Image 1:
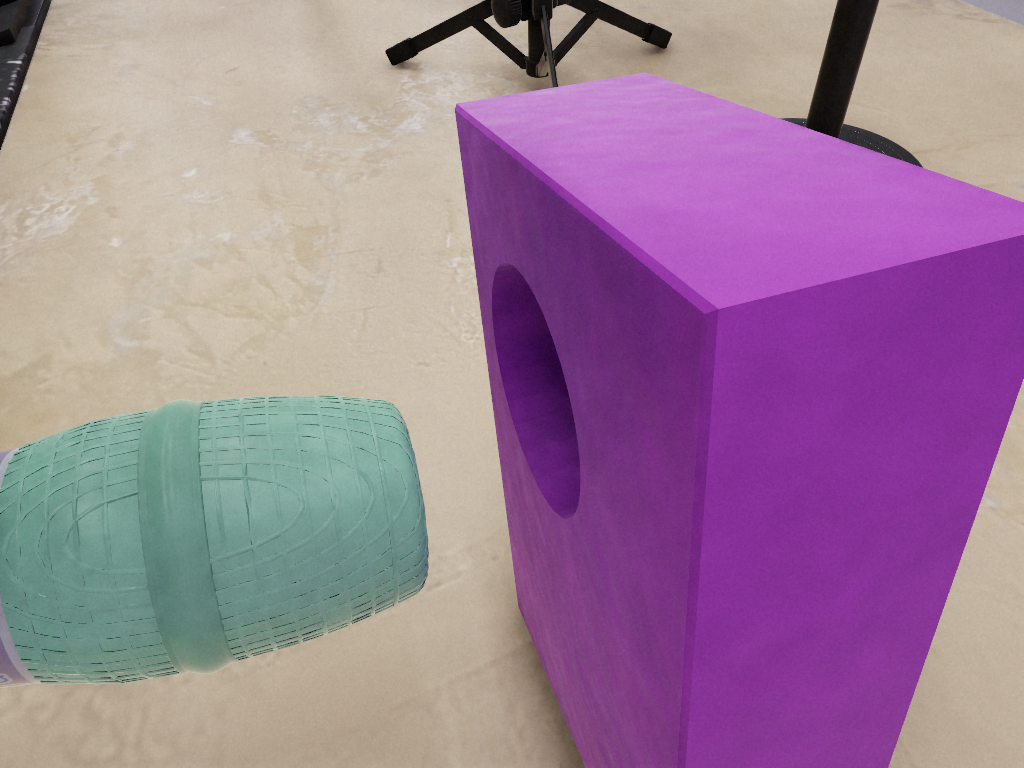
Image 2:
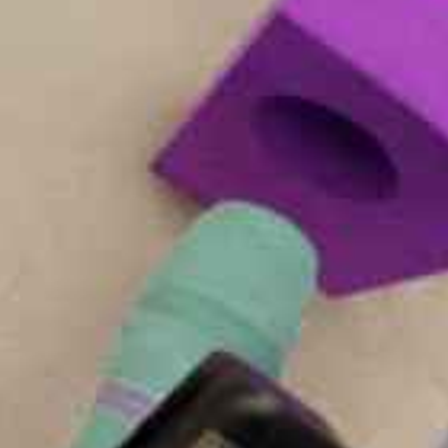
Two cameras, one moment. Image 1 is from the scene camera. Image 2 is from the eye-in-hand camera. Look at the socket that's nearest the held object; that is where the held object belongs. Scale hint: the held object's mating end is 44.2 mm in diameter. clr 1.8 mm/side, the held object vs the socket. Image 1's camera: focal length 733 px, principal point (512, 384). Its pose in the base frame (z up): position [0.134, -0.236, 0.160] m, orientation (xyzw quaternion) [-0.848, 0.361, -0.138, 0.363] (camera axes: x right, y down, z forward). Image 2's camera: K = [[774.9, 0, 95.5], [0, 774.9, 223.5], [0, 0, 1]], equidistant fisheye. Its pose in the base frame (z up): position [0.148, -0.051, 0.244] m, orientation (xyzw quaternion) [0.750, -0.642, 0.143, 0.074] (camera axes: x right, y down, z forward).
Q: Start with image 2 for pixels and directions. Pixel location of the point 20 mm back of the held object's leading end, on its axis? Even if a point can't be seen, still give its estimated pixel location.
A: (235, 289)

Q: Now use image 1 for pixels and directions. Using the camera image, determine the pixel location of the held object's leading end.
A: (414, 493)

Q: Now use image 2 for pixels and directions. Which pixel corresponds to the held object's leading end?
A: (266, 233)

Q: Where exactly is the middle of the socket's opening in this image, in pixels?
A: (322, 151)

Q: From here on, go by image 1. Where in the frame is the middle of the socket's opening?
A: (530, 391)

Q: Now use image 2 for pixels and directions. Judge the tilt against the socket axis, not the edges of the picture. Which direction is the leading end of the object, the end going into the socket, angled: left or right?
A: left

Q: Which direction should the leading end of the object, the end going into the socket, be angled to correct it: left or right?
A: right

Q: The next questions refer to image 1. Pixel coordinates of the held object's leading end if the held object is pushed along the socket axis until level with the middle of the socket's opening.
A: (539, 458)

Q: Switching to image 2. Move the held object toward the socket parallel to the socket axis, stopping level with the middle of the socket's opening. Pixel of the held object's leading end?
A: (305, 167)

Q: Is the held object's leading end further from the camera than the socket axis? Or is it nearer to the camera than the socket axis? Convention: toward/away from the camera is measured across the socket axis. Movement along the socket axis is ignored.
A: Further

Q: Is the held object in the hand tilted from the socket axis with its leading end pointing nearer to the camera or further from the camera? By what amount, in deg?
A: 7° further

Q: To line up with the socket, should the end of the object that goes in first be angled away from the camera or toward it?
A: toward

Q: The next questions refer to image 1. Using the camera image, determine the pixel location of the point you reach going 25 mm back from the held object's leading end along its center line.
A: (274, 518)

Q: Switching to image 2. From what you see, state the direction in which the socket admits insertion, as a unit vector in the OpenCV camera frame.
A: [0.55, -0.80, 0.24]
